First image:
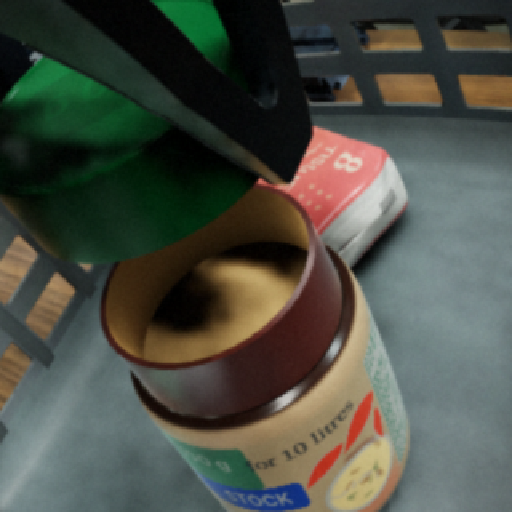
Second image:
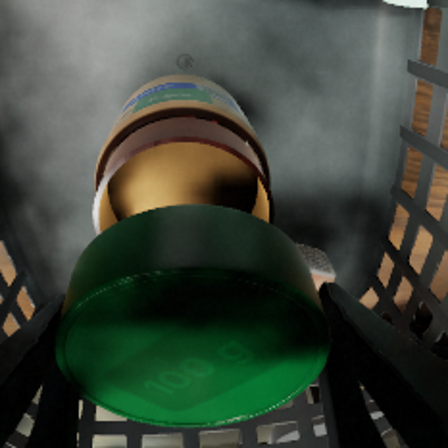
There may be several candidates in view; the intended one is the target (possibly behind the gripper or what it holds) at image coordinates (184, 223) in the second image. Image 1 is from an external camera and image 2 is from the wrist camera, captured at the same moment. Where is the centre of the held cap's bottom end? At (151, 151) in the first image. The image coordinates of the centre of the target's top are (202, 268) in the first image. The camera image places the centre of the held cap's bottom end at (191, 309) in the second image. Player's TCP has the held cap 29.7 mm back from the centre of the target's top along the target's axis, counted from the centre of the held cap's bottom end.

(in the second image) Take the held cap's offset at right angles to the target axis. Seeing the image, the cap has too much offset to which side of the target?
The right
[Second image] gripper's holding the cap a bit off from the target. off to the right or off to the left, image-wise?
to the right
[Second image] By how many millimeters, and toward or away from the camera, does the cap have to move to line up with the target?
8.5 mm toward the camera.
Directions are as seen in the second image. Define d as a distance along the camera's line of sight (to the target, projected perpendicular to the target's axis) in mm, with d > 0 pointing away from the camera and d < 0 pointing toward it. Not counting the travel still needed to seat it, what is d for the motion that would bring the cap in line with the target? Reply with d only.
-8.5
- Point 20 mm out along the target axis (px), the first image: (159, 209)
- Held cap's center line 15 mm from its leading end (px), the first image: (113, 101)
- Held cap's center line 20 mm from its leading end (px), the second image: (193, 370)
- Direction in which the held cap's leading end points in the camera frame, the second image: [-0.03, -0.60, 0.80]
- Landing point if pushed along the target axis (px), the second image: (188, 243)
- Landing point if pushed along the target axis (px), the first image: (214, 242)
